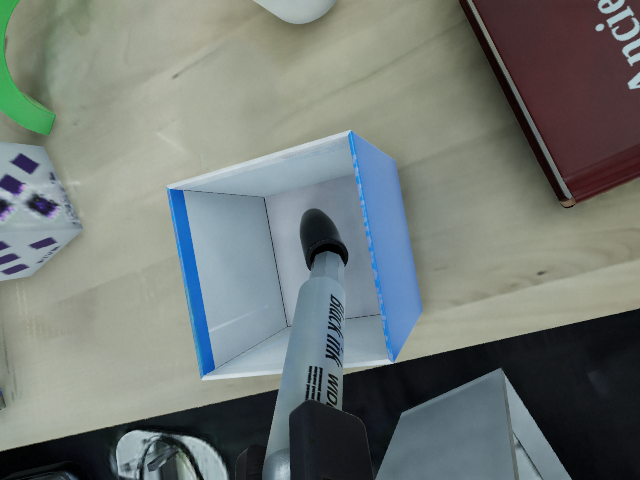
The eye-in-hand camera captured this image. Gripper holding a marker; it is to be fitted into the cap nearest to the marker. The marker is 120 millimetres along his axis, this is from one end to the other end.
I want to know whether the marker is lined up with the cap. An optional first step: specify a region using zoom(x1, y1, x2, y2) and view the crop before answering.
zoom(290, 220, 410, 340)
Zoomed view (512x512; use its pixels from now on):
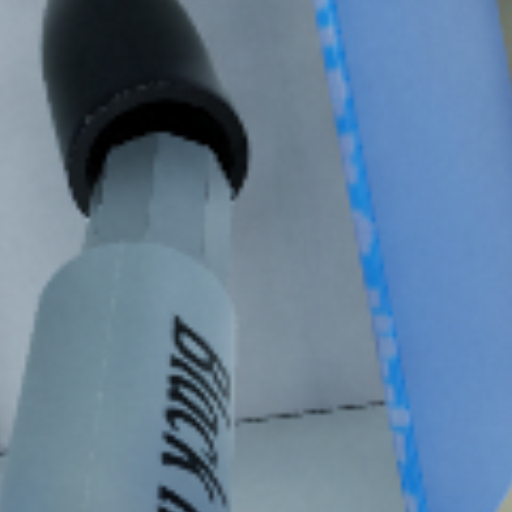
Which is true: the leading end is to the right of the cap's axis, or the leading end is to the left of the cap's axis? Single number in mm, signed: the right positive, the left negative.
-0.7
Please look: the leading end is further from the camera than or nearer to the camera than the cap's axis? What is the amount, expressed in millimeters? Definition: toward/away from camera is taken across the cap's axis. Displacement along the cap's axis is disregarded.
Further, 1.6 mm
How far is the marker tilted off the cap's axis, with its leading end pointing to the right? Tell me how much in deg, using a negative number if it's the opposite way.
12.7
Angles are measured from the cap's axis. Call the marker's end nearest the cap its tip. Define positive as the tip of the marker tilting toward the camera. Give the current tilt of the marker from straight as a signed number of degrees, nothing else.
-4.2
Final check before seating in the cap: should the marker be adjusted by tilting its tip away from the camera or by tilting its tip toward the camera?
It should be adjusted by tilting its tip 4.2° toward the camera.
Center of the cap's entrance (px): (159, 165)
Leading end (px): (162, 191)
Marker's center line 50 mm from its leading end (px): (131, 465)
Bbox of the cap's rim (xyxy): [85, 99, 232, 229]
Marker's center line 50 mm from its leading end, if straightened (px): (255, 463)
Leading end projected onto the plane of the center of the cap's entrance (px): (157, 178)
